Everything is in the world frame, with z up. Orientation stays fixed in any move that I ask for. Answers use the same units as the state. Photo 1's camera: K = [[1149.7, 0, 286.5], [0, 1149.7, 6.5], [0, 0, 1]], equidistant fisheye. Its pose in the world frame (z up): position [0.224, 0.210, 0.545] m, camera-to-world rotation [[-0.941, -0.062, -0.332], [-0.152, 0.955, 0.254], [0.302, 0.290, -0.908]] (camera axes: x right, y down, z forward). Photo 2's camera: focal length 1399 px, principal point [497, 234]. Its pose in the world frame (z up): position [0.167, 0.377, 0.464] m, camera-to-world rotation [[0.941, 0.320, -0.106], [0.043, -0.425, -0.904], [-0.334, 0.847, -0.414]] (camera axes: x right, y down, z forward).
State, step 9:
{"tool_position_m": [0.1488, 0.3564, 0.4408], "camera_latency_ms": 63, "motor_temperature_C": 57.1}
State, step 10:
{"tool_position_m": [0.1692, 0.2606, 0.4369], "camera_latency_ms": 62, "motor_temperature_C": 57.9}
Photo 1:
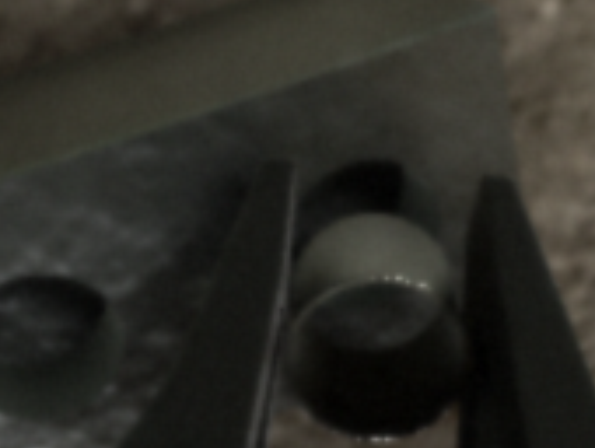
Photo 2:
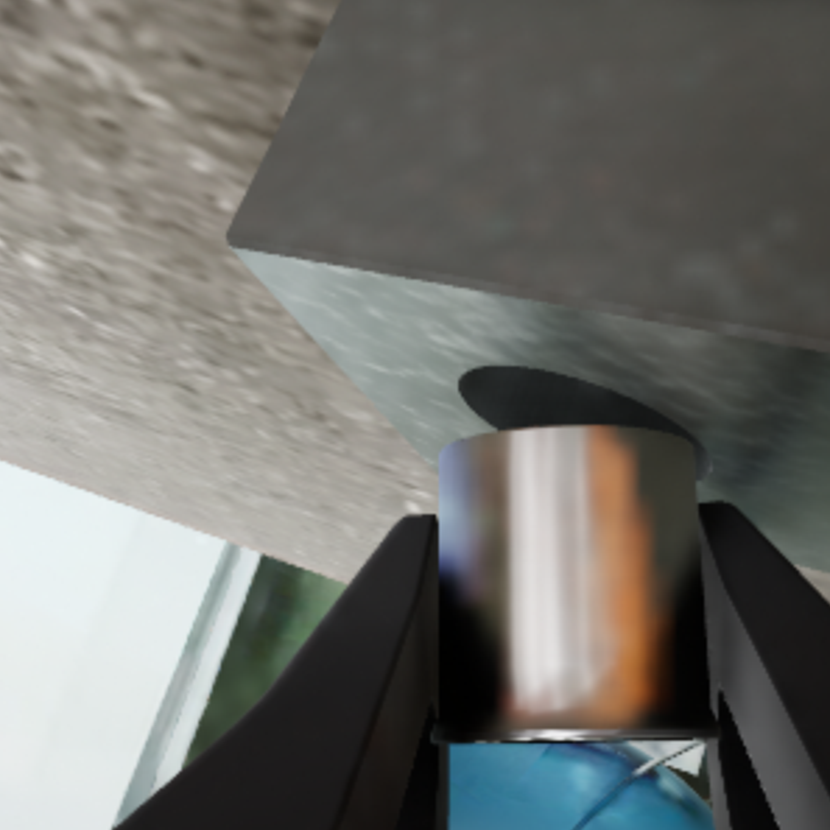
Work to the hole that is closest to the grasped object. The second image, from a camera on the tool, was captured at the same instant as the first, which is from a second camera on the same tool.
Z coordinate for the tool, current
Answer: 0.4369 m
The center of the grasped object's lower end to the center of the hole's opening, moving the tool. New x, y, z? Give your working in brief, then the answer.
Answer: Now at [0.1692, 0.2606, 0.4369]
Move by [0.0006, -0.0048, -0.0038]
x: 0.1692 + 0.0006 = 0.1698
y: 0.2606 - 0.0048 = 0.2558
z: 0.4369 - 0.0038 = 0.4331
Answer: [0.1698, 0.2558, 0.4331]
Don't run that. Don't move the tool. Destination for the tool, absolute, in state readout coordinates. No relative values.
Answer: [0.1692, 0.2606, 0.4369]
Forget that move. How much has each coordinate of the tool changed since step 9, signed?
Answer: [0.0204, -0.0958, -0.0039]
